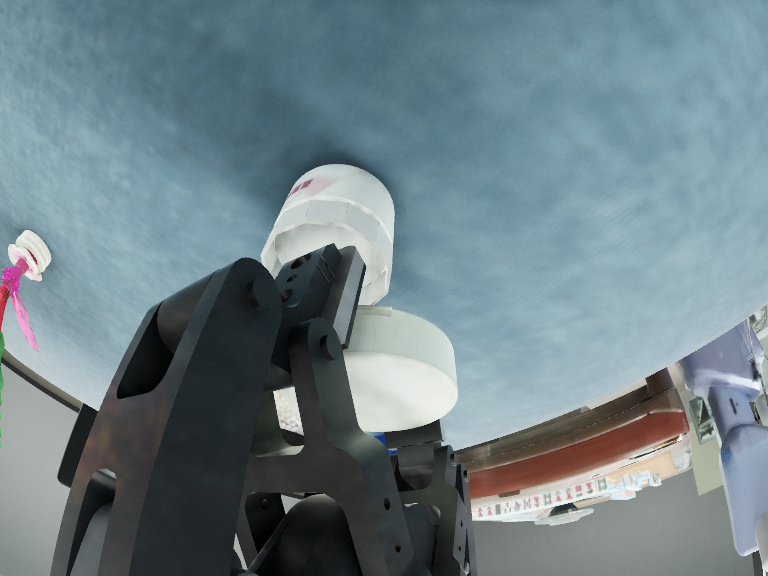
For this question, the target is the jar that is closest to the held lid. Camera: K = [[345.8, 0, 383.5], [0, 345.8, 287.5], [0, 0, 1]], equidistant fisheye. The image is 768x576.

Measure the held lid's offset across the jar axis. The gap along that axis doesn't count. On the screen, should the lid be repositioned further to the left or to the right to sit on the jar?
It should be repositioned further to the left.

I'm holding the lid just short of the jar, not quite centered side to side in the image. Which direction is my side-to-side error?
Rightward.

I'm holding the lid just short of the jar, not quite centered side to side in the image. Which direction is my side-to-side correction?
Leftward.
